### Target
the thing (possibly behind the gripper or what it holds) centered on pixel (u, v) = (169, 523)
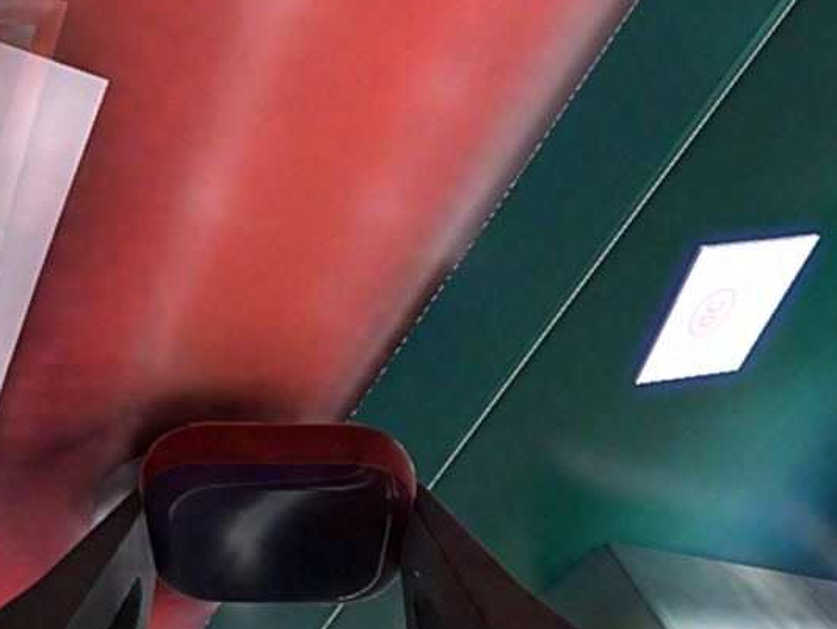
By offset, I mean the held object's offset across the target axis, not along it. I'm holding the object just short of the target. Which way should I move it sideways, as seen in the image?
Left.
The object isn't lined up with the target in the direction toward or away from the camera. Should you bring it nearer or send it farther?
Farther
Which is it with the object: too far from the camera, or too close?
Too close to the camera, 15 mm.
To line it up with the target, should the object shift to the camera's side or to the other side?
the other side
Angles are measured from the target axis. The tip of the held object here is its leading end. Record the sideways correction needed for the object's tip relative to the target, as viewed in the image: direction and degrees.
Left, 11°
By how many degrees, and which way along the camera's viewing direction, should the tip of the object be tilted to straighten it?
2° toward the camera
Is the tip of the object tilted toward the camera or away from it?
away
